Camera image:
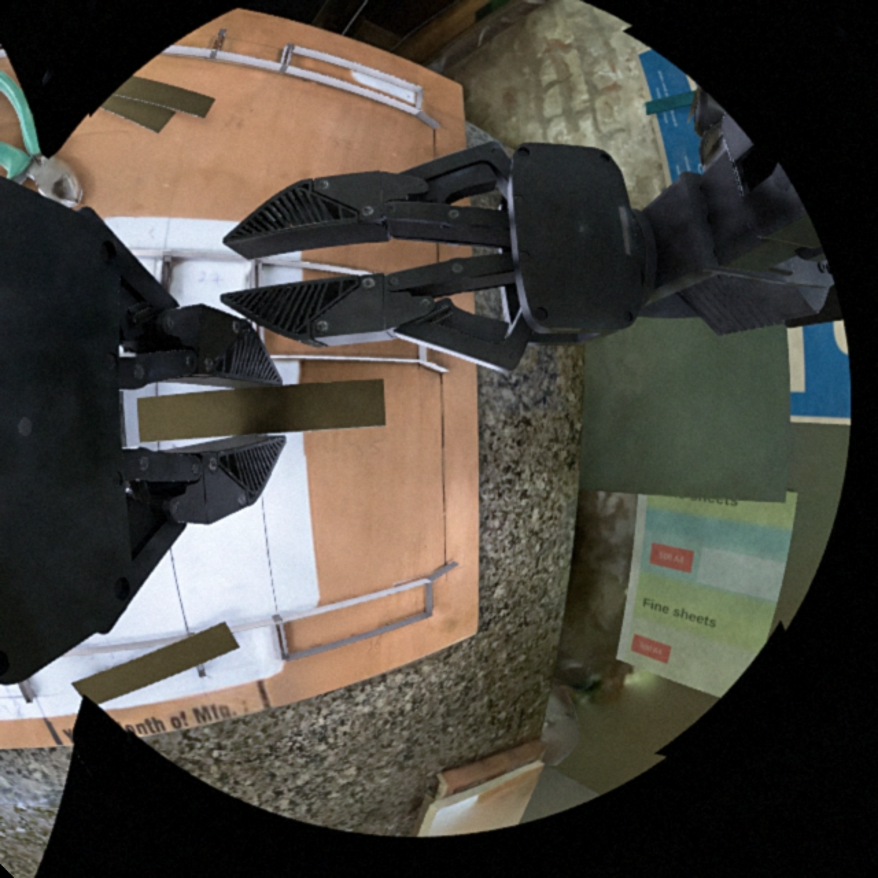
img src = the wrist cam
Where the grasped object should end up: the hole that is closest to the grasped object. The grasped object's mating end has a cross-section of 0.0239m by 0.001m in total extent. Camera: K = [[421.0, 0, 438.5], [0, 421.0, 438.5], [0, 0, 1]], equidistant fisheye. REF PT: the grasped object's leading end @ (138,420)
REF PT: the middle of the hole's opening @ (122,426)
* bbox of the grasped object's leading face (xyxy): [136, 398, 139, 443]
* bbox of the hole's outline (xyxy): [120, 403, 125, 449]
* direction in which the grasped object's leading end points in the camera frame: [-0.98, 0.07, -0.21]
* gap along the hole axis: 13.7 mm
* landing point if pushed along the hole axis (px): (117,422)
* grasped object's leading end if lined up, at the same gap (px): (143,424)
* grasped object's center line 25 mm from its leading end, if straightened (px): (179,417)

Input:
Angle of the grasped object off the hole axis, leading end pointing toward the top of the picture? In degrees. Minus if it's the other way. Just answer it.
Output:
0

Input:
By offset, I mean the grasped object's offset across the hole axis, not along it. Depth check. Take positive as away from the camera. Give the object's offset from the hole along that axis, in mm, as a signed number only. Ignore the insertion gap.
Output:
-6.0

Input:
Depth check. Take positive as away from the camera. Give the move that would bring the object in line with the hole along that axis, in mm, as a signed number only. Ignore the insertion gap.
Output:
+6.0

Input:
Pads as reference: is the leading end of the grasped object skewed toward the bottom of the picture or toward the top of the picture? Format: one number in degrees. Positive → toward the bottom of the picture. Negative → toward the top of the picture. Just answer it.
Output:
2
